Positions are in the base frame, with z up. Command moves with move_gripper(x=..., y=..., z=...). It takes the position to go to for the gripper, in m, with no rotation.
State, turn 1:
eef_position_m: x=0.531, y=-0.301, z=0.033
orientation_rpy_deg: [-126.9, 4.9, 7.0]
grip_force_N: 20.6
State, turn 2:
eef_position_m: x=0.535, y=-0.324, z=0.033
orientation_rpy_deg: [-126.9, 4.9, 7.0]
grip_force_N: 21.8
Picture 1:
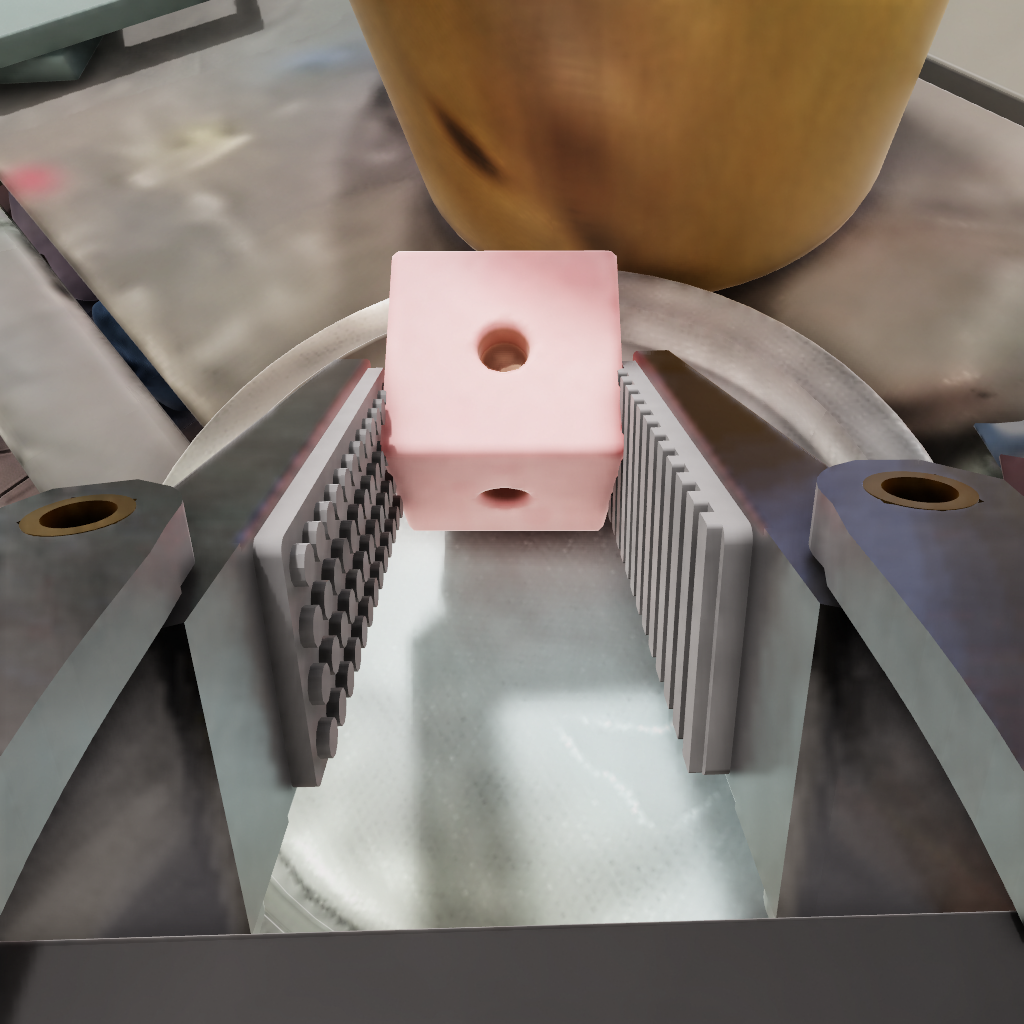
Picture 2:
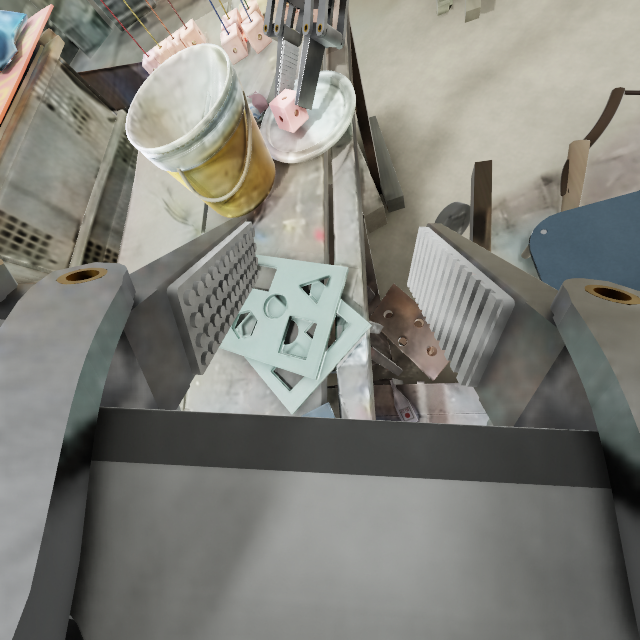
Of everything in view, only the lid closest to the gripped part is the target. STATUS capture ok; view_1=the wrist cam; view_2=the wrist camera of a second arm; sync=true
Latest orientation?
[-126.9, 4.9, 7.0]
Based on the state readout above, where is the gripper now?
x=0.535, y=-0.324, z=0.033
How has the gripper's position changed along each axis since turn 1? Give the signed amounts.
x=0.004, y=-0.023, z=0.000
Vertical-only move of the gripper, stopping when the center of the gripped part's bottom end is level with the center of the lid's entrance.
move_gripper(x=0.535, y=-0.324, z=0.028)
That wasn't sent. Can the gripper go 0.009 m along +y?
move_gripper(x=0.535, y=-0.315, z=0.033)
